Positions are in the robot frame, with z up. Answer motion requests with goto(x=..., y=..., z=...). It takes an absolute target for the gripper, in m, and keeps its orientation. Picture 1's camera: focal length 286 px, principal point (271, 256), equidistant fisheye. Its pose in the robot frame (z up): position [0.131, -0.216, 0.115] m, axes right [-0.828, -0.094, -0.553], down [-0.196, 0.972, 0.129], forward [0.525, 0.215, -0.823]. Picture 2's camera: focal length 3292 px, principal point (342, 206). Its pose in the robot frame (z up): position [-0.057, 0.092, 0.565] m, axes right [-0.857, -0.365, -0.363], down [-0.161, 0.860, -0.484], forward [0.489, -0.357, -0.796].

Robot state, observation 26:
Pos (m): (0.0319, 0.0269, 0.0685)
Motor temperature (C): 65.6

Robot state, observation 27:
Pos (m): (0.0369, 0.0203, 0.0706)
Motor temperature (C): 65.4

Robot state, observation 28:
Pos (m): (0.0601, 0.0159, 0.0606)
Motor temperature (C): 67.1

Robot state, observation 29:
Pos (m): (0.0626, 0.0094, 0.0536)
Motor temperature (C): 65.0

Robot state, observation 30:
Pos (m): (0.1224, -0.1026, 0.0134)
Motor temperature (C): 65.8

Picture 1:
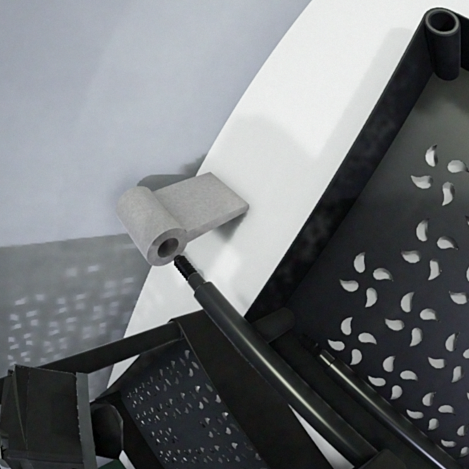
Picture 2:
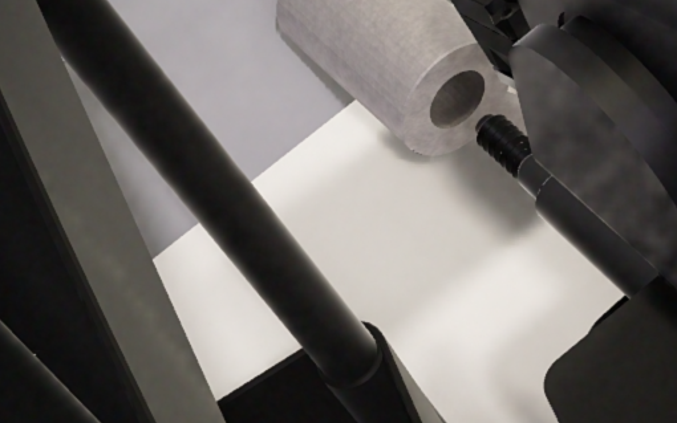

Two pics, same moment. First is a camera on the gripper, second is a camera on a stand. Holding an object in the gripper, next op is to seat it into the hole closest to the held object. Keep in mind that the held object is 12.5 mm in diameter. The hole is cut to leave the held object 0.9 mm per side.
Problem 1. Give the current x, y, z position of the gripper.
(0.1224, -0.1026, 0.0134)

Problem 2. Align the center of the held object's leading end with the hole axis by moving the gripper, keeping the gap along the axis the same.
goto(x=0.1224, y=-0.1026, z=0.0140)

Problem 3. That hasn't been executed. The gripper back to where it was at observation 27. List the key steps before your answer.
Now at (0.1224, -0.1026, 0.0134)
Move by (-0.0855, 0.1229, 0.0572)
x: 0.1224 - 0.0855 = 0.0369
y: -0.1026 + 0.1229 = 0.0203
z: 0.0134 + 0.0572 = 0.0706
So: goto(x=0.0369, y=0.0203, z=0.0706)

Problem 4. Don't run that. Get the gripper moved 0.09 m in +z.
goto(x=0.1224, y=-0.1026, z=0.1034)
